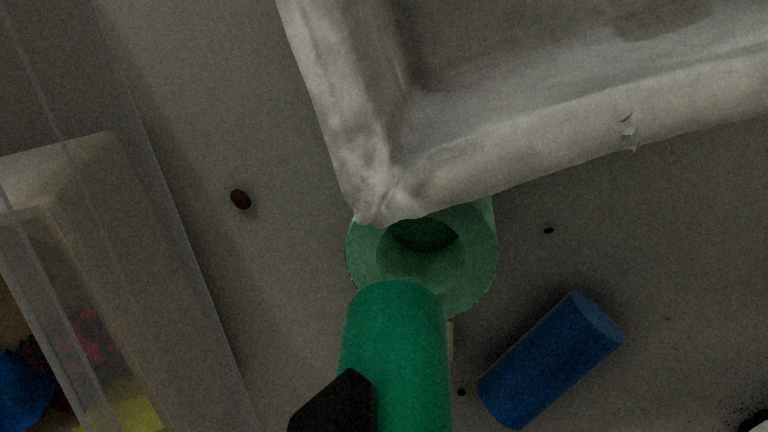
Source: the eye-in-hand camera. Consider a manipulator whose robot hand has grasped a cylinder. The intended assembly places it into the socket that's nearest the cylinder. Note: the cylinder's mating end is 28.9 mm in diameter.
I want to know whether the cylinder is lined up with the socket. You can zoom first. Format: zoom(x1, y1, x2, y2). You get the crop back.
zoom(220, 52, 600, 432)
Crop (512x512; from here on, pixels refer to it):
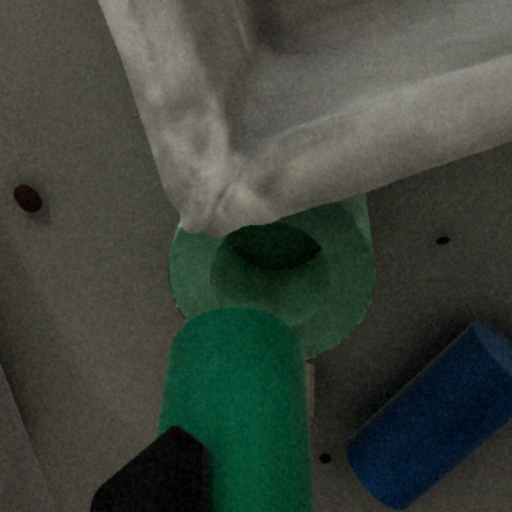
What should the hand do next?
Tilt the cylinder's rear end 5° left and 7° closer to the camera, pivoting on its leading end. Move the cylinder 4.9 mm right and 2.6 mm closer to the camera. Then slide it straight in.
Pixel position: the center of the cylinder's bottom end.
[236, 359]
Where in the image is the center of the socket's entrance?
[270, 277]
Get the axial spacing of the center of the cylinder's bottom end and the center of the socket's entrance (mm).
34.4 mm
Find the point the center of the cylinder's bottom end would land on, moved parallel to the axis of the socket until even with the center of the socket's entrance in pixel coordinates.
[249, 283]
